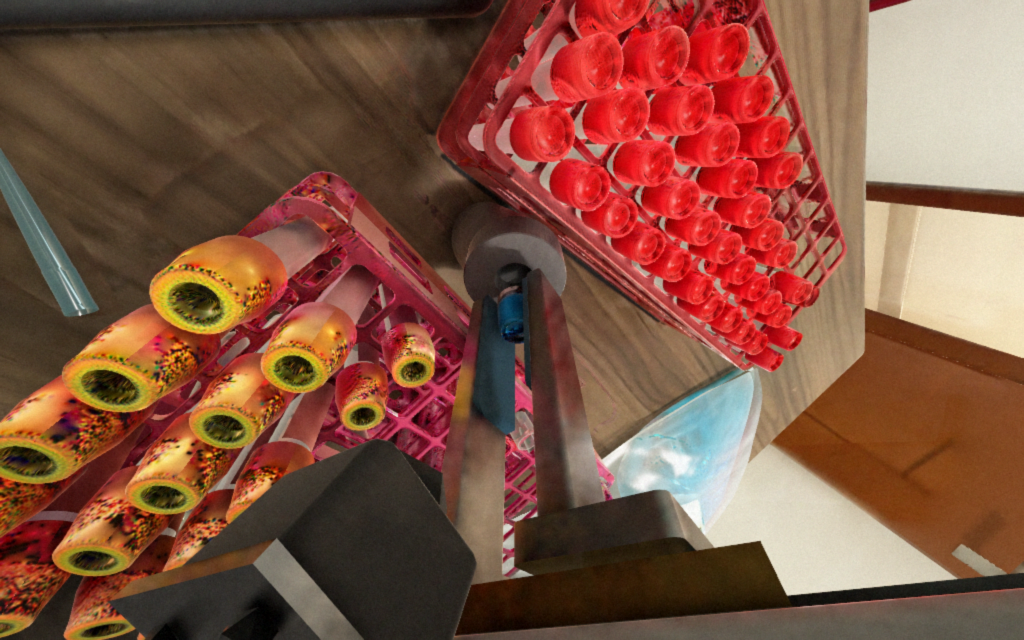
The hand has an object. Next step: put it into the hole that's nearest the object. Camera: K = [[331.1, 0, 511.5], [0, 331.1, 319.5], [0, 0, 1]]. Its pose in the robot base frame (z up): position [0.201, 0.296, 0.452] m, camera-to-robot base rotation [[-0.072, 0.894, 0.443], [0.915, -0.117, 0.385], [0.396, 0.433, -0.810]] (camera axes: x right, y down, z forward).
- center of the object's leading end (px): (516, 300)
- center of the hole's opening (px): (514, 280)
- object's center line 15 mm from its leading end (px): (518, 325)
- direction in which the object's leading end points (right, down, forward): [-0.03, -0.69, 0.72]
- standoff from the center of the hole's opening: 12.1 mm
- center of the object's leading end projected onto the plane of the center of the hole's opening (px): (516, 283)

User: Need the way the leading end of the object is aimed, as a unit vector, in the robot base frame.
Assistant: [-0.30, 0.33, -0.89]

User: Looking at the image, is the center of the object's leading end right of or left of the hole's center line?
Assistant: right

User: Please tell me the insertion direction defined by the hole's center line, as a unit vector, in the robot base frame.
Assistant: [-0.26, 0.37, -0.89]

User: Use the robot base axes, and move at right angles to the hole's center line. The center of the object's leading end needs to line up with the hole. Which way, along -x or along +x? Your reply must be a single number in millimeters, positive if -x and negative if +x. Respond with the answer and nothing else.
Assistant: 1.7

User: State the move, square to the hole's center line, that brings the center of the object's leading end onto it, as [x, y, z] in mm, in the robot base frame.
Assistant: [-1.7, -1.0, 0.1]

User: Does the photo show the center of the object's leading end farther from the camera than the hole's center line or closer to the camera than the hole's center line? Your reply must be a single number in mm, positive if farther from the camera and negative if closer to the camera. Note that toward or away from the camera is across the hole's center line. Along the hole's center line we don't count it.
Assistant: 1.9

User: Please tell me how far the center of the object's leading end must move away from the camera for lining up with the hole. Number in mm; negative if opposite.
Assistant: -1.9
